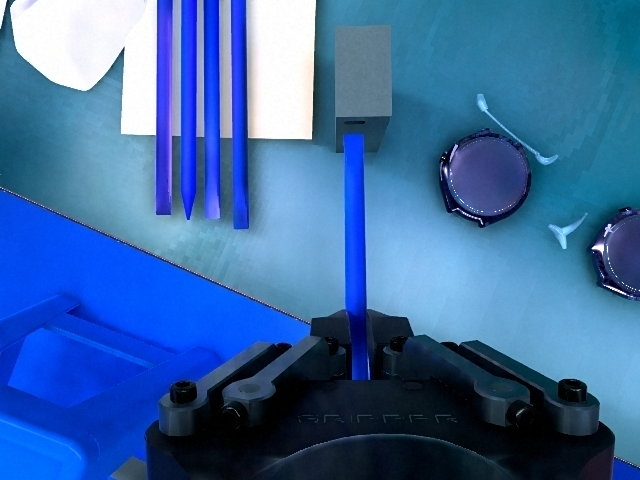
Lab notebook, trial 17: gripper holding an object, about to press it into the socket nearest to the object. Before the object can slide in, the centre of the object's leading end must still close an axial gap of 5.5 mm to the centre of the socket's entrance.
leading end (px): [353, 134]
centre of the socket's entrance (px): [354, 122]
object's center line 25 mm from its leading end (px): [354, 190]
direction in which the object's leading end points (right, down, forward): [0.00, -0.96, 0.27]
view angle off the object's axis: 64.5°
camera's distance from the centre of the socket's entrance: 25.7 cm
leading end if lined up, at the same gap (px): [354, 135]
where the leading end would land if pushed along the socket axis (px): [353, 121]
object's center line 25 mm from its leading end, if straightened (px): [354, 193]
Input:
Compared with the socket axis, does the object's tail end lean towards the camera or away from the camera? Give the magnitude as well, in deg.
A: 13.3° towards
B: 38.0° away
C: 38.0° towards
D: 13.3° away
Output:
A
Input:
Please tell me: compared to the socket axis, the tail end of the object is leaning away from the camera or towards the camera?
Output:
towards
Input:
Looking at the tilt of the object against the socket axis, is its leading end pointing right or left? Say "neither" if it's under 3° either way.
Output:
neither
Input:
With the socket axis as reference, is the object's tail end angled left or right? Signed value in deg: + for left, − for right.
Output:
-0.2
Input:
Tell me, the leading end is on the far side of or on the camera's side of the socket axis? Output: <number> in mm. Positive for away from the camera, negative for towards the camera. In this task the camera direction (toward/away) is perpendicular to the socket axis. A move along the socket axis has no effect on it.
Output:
-1.9
